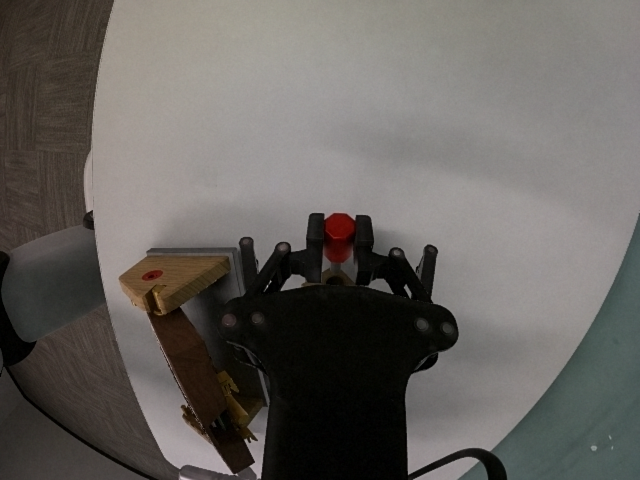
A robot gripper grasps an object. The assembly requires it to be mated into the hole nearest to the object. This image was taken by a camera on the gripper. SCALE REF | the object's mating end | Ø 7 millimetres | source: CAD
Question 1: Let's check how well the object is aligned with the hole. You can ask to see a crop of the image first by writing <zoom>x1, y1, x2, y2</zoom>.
<zoom>300, 210, 400, 310</zoom>
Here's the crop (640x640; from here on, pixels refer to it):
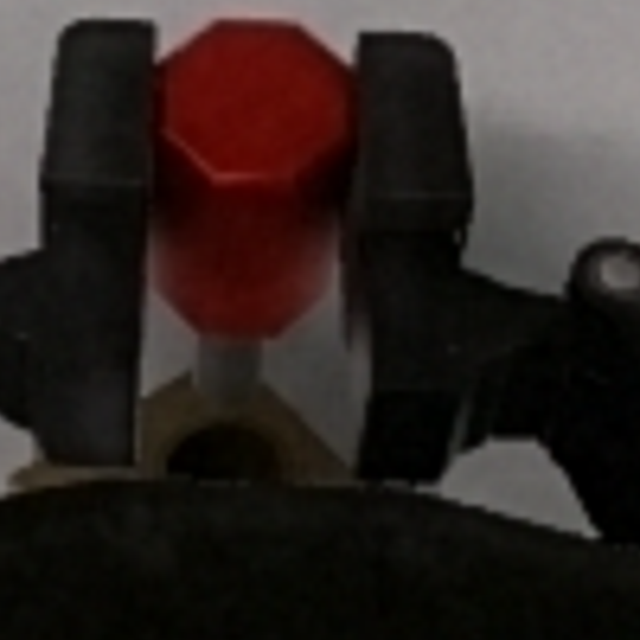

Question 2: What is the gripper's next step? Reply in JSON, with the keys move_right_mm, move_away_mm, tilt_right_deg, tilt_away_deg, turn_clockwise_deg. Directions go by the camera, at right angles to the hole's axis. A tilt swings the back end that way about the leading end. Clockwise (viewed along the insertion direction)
{"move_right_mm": -0.7, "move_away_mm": -4.7, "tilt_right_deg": -4, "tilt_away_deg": 15, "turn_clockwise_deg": 0}

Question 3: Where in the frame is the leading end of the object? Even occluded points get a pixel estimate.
(225, 381)

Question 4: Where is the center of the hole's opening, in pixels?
(223, 469)

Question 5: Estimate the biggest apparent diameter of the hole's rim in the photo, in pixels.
115 px

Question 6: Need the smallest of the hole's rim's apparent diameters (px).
93 px

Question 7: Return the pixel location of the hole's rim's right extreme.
(281, 466)

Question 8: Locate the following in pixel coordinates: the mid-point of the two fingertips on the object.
(250, 89)

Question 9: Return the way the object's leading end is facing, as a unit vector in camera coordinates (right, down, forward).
[0.00, 0.49, 0.87]

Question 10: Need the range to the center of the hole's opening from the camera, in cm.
19.2 cm

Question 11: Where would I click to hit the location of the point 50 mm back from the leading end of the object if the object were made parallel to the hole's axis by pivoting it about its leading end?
(205, 6)

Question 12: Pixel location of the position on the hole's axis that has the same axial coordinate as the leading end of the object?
(220, 419)

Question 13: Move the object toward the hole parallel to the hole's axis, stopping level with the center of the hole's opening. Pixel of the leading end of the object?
(228, 433)
